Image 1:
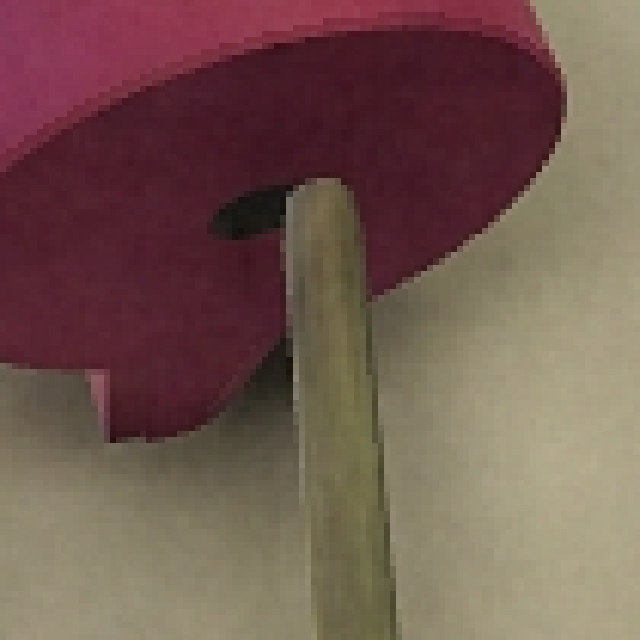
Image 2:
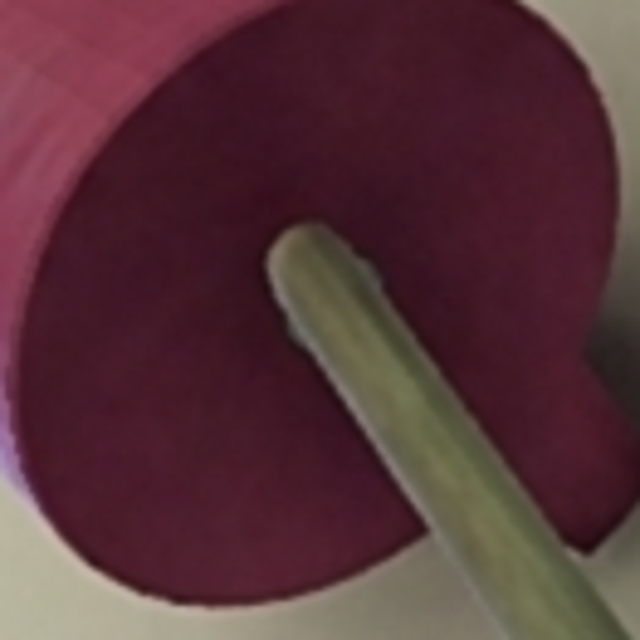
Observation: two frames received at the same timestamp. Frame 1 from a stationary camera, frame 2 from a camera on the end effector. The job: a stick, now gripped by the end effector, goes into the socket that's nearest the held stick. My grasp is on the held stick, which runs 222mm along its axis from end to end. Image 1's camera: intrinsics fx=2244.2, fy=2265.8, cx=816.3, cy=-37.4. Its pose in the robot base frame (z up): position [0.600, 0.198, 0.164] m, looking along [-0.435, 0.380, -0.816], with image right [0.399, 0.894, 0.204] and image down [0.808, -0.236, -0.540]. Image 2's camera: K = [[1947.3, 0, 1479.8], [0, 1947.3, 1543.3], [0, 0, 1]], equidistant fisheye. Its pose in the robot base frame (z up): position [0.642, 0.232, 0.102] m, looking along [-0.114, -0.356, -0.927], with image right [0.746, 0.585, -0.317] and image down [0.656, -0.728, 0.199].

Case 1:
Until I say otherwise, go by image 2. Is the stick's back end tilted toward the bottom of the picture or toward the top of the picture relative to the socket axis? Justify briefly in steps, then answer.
Leading end at (295, 246)
20 mm back along its center line: (429, 441)
If it were straight, that would be at (461, 360)
The difference has a component of 84.8 px toward the bottom of the picture
At about 20.52 px/mm, that's 84.8 / 20.52 = 4.1 mm
Its back end leans asin(4.1 / 20) = 12° that way, so its leading end points toward the top of the picture
=> Down
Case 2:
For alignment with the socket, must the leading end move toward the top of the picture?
No
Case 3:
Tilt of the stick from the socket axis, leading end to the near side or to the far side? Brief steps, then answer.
Leading end at (295, 246)
20 mm back along its center line: (429, 441)
If it were straight, that would be at (461, 360)
The difference has a component of 29.4 px to the far side
At about 14.57 px/mm, that's 29.4 / 14.57 = 2.0 mm
Its back end leans asin(2.0 / 20) = 6° that way, so its leading end points to the near side
=> Near side
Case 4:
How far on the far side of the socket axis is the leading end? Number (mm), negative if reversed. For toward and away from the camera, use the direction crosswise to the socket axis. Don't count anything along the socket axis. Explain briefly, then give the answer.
Image 2: leading end at (295, 246), socket at (334, 303)
Image 1: leading end at (319, 187), socket at (262, 211)
Let g be the gap along the axis, d the offset away from image 2's camera, and s the offset downward in image 2
s ≈ -1.4 mm
In image 2 it looks -4.0 mm out along the axis: 0.56 g + 0.83 d + 0.01 s = -4.0
In image 1 it looks -0.2 mm out along the axis: 0.9 g + 0.4 d - 0.15 s = -0.2
Solving: g = 2.4 mm, d = -6.4 mm
=> -6.4
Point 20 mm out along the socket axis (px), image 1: (361, 504)
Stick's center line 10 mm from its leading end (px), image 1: (331, 345)
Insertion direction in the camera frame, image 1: [-0.40, -0.81, 0.43]
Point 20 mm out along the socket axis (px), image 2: (496, 420)
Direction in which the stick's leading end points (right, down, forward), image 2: [-0.61, -0.79, -0.02]
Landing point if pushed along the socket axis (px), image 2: (279, 235)
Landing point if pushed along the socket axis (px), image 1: (307, 154)
